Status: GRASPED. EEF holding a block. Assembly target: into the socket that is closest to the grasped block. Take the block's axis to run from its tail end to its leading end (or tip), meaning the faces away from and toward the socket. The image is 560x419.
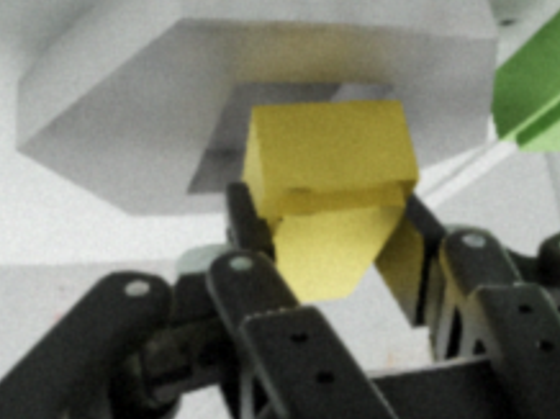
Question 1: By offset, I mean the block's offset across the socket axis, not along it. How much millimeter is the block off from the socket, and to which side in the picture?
6.4 mm to the right
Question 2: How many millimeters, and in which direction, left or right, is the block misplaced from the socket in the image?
6.4 mm, right
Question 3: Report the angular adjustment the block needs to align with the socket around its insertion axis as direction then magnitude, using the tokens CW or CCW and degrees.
CW 8
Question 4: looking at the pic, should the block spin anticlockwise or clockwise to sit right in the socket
clockwise
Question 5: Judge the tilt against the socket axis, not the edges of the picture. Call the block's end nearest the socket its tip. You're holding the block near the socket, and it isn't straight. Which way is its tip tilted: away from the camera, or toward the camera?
away
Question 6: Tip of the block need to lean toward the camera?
Yes
